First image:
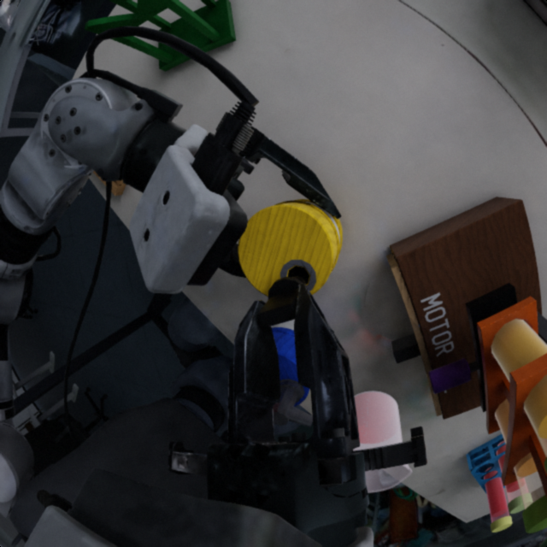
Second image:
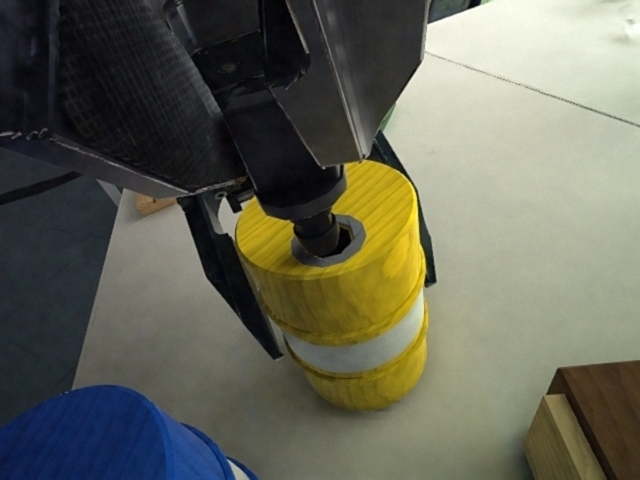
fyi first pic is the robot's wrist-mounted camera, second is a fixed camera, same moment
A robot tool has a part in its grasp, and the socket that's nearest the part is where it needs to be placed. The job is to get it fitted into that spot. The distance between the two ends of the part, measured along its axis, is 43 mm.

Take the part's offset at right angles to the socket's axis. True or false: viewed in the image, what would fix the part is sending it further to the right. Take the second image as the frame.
True

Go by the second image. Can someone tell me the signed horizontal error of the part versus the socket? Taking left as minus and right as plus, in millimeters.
-2.2 mm

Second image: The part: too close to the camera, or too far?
Too close
